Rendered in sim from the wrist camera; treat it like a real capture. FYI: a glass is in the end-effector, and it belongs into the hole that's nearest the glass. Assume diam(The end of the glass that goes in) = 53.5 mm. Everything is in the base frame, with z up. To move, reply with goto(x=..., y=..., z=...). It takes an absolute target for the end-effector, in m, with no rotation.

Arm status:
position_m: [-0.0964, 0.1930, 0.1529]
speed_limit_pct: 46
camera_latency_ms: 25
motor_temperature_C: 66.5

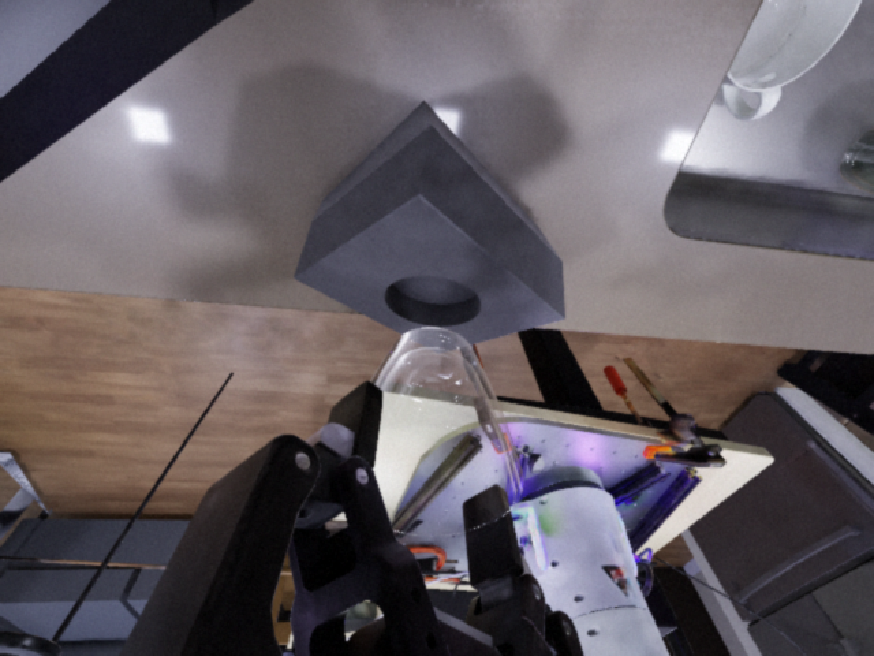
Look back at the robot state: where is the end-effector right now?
[-0.0964, 0.1930, 0.1529]
